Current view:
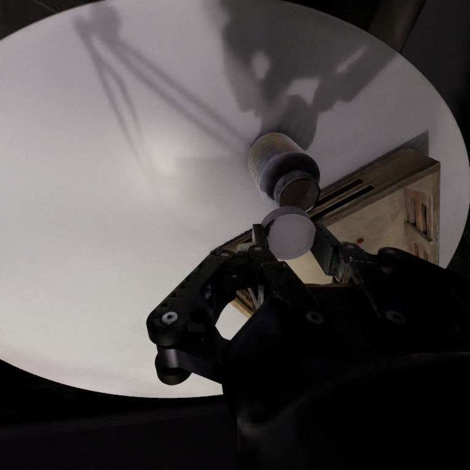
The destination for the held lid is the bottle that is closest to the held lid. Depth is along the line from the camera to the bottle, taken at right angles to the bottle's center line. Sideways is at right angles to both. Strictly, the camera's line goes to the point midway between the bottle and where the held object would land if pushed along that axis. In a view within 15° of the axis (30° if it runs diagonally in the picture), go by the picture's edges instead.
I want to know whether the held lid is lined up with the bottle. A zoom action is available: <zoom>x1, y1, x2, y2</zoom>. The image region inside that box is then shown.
<zoom>220, 150, 360, 290</zoom>
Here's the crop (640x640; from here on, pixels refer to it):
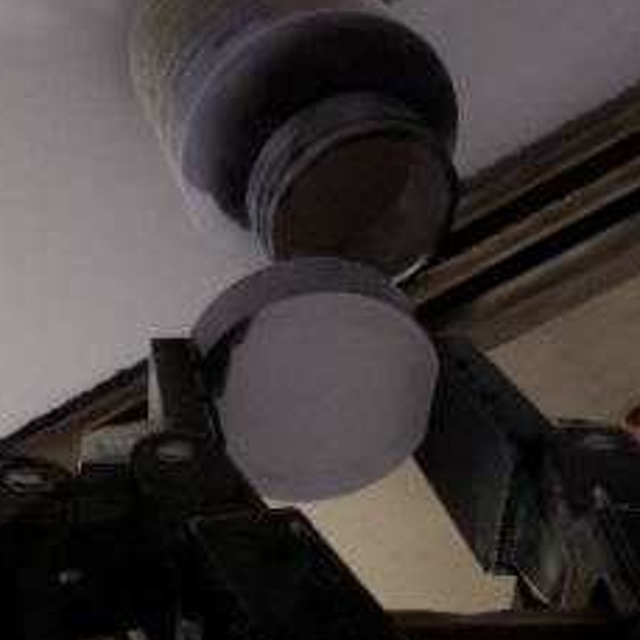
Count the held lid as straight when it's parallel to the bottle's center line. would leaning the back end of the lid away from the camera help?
yes
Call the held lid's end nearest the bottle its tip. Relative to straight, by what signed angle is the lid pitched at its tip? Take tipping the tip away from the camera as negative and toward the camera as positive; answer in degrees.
-9°
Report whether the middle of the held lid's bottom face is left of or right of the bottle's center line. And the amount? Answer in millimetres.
22 mm left
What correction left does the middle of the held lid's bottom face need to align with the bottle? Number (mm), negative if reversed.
-22
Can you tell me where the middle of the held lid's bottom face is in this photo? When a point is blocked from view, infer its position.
(300, 367)
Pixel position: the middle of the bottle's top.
(365, 218)
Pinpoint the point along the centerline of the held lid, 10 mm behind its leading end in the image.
(313, 400)
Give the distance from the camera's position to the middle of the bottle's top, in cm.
19.7 cm
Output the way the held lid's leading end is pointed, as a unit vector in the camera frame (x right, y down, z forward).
[-0.01, -0.53, 0.85]
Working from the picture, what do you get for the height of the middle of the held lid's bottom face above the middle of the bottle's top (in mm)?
28
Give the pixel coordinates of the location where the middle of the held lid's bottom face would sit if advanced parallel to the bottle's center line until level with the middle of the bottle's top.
(255, 274)
